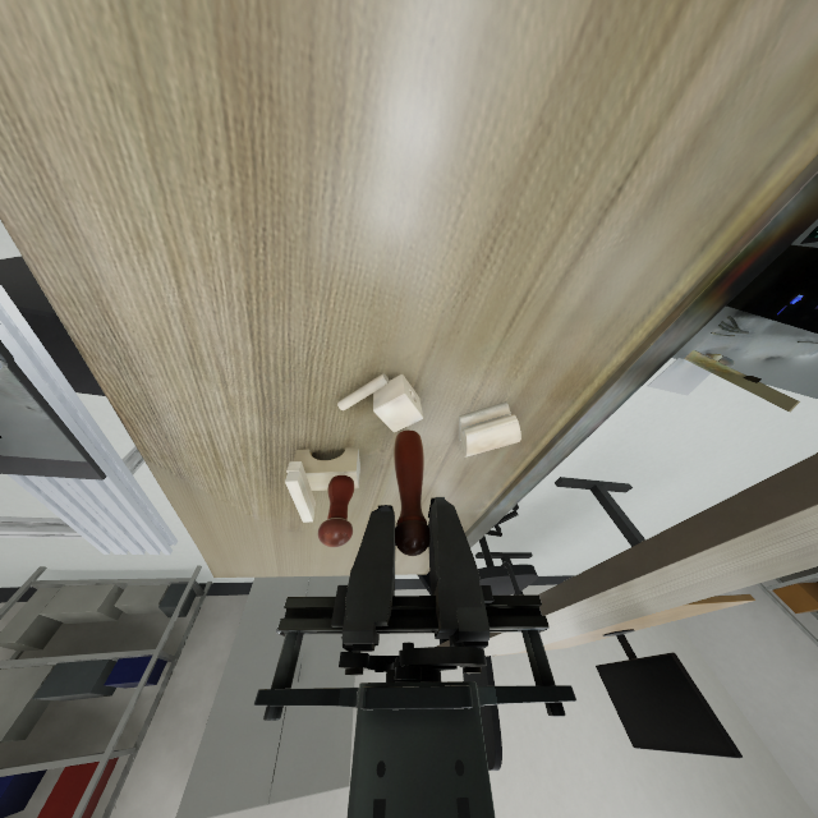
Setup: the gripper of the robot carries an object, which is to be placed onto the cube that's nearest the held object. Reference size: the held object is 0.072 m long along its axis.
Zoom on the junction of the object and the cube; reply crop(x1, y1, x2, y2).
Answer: crop(270, 350, 500, 580)
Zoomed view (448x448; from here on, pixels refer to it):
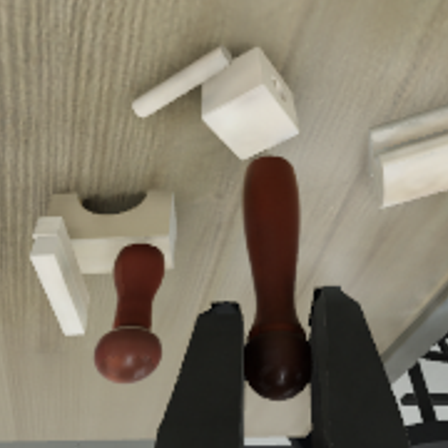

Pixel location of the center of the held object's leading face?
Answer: [269, 171]

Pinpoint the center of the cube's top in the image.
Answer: [251, 126]

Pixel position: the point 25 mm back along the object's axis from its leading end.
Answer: [272, 232]

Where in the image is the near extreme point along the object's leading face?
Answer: [268, 154]

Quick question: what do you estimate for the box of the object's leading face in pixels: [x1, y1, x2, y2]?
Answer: [244, 154, 294, 187]

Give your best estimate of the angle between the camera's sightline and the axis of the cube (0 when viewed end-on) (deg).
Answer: 42

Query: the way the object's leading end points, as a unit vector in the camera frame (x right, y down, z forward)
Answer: [-0.03, -0.66, 0.75]

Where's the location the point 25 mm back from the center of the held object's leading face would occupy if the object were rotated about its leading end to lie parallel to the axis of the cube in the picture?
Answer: [277, 230]

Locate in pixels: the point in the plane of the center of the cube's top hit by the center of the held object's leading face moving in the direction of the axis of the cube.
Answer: [263, 118]

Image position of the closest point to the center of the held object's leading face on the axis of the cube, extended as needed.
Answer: [257, 180]

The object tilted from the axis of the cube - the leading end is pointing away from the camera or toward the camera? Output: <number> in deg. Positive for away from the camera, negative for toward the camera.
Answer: -1

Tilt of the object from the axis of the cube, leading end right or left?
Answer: right

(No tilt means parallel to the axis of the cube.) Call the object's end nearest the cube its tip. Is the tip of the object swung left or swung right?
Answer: It's swung right.

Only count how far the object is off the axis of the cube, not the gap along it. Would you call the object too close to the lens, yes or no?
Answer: Yes

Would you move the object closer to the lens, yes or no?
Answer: No
